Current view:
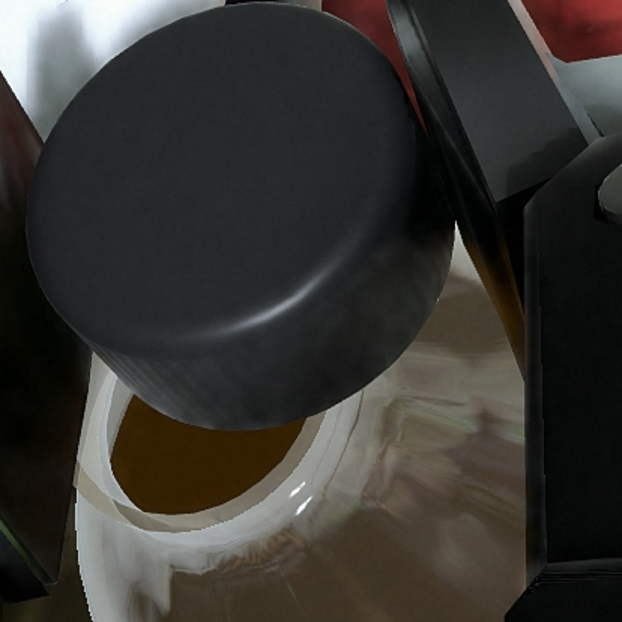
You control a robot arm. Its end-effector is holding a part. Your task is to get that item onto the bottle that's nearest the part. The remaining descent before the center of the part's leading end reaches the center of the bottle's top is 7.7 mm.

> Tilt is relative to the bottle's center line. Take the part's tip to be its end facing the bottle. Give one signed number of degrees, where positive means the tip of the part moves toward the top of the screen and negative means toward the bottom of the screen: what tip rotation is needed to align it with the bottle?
9
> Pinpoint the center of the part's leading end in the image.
[268, 252]
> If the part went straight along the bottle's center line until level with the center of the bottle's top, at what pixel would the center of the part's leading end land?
[296, 286]
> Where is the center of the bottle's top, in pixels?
[183, 372]
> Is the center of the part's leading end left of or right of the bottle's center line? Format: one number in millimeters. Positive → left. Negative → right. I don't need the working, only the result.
-10.0
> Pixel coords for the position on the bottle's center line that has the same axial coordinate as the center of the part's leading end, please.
[148, 344]
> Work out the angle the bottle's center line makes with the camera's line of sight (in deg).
27°
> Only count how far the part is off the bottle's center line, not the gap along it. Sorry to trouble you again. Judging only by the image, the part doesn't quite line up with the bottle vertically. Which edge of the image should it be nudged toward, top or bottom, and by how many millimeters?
Bottom, 6.4 mm
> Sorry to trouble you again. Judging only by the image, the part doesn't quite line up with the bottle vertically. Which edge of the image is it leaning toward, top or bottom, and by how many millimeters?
Top, 6.4 mm
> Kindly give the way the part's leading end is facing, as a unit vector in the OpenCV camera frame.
[0.35, 0.51, 0.79]
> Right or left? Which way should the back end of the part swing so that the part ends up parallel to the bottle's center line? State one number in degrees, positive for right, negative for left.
1
